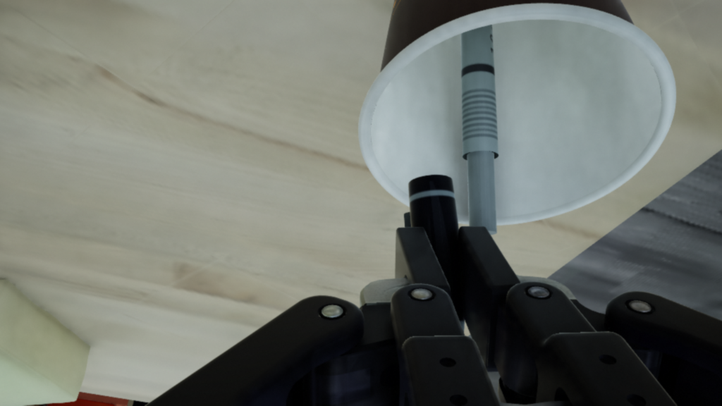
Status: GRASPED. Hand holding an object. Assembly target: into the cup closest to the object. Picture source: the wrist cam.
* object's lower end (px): (430, 181)
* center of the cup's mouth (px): (511, 139)
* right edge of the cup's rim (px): (665, 122)
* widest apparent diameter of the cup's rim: 299 px
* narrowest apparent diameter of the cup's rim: 195 px
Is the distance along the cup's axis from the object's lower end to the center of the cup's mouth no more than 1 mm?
no
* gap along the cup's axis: 11.6 mm
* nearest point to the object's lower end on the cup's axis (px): (516, 170)
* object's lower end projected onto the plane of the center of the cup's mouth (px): (428, 150)
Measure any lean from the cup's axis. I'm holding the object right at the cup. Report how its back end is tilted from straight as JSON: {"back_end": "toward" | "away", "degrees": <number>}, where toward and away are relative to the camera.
{"back_end": "away", "degrees": 21}
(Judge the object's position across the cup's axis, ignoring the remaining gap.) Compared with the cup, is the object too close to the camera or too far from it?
Too far
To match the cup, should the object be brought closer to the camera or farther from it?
Closer
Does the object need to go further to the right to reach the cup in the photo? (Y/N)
Y
